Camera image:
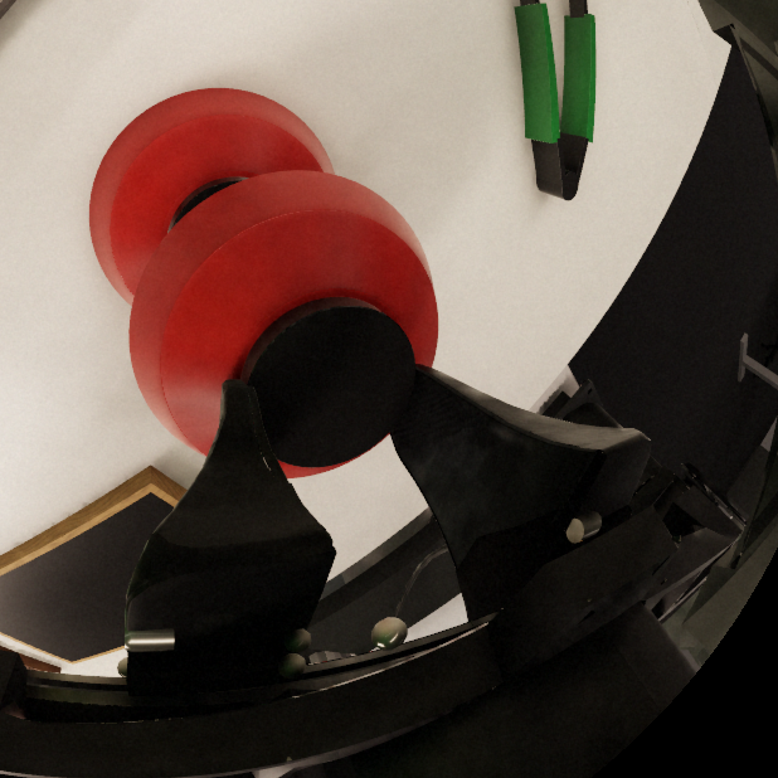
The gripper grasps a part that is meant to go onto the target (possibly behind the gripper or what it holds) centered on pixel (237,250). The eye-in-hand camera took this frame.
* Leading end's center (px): [293, 336]
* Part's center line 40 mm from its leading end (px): [335, 393]
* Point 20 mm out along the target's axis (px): [250, 271]
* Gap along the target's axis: 16 mm
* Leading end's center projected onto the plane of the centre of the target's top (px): [280, 314]
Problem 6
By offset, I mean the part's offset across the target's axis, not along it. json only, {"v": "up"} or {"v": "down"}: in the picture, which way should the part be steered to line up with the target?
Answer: {"v": "up"}
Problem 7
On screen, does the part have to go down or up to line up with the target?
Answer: Up
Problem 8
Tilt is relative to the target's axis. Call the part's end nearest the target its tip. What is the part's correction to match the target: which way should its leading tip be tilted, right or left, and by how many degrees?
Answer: Left, 2.0 degrees
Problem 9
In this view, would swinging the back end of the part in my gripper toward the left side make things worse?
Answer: Yes
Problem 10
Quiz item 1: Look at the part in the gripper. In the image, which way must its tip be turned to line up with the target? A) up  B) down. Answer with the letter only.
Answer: A
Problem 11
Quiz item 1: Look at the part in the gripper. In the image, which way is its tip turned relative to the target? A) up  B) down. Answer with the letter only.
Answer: B
